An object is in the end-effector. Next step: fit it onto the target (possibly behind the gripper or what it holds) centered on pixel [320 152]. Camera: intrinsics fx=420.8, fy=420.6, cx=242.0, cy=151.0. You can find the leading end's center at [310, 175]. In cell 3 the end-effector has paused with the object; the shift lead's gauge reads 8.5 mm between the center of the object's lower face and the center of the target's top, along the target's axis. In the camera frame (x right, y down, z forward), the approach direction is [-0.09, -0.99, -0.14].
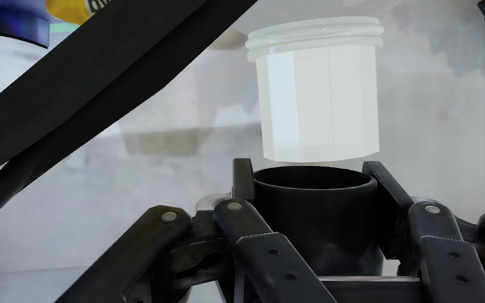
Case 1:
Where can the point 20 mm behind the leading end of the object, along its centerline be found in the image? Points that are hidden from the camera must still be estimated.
[309, 227]
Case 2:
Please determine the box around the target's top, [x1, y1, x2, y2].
[265, 143, 379, 162]
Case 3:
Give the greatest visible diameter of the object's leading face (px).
130
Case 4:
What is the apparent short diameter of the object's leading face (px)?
26
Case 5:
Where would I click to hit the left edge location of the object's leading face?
[247, 174]
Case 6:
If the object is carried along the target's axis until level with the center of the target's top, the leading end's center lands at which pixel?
[308, 153]
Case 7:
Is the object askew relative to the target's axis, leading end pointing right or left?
right
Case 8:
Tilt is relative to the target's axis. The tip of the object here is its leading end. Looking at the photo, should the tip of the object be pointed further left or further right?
It should be pointed further left.
